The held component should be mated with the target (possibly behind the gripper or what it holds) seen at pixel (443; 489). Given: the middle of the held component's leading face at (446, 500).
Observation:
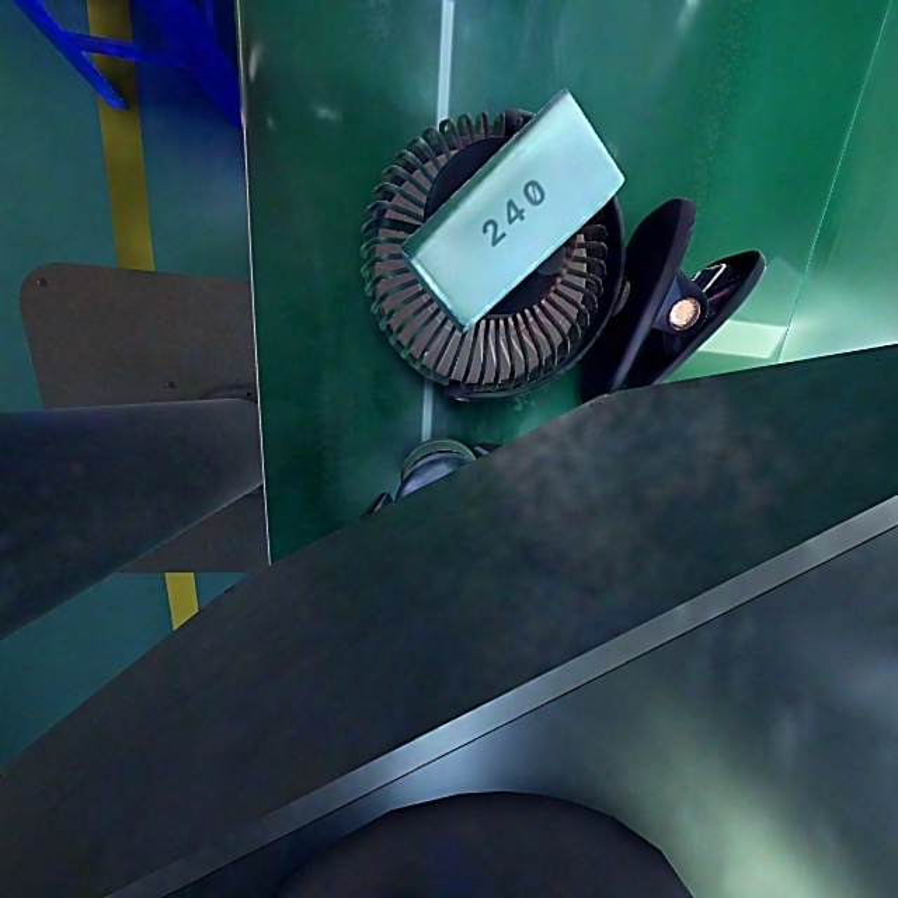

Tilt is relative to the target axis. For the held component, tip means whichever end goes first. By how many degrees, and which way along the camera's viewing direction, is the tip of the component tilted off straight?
5° away from the camera
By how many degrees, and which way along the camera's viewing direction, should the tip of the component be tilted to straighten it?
5° toward the camera
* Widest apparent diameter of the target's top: 83 px
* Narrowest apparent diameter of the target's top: 78 px
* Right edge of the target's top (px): (484, 479)
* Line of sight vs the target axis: 21 deg
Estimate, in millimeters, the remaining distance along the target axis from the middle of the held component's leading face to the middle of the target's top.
Can't tell exactly from this far: about 0 to 20 mm. A closer look would settle it.
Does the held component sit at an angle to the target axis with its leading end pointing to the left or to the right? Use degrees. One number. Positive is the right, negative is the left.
+1
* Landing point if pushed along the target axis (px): (444, 490)
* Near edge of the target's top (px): (434, 449)
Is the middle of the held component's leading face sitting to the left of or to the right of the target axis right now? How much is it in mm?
0.6 mm right
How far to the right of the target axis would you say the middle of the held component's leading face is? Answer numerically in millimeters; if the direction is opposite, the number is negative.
+0.6
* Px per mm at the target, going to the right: 1.4
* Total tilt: 5 deg
